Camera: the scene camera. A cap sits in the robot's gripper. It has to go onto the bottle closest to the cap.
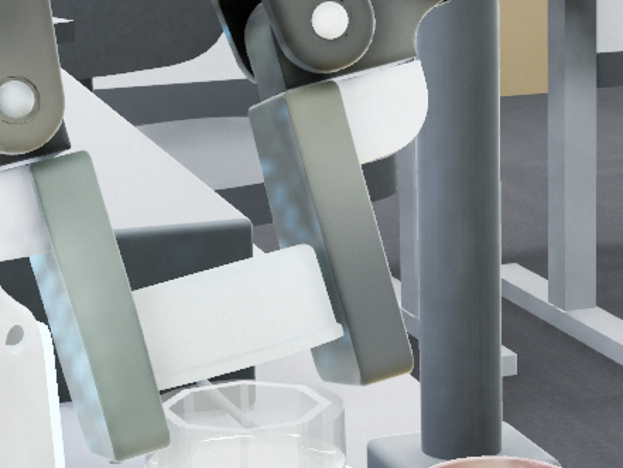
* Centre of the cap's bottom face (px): [235, 364]
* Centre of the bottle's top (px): [243, 405]
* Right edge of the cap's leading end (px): [347, 333]
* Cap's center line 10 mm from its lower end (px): [214, 287]
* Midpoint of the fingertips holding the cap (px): [247, 413]
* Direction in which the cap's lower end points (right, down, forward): [0.27, 0.96, 0.03]
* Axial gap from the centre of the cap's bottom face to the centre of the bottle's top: 5 mm
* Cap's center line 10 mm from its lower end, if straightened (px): [232, 286]
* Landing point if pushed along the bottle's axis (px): [237, 405]
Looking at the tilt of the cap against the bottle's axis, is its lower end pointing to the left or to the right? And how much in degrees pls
13° right
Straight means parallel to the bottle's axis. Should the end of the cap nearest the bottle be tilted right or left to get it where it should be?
left
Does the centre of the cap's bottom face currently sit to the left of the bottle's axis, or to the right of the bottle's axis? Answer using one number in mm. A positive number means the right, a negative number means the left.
-1
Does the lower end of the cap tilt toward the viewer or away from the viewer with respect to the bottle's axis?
Toward
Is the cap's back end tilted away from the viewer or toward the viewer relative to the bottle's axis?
Away
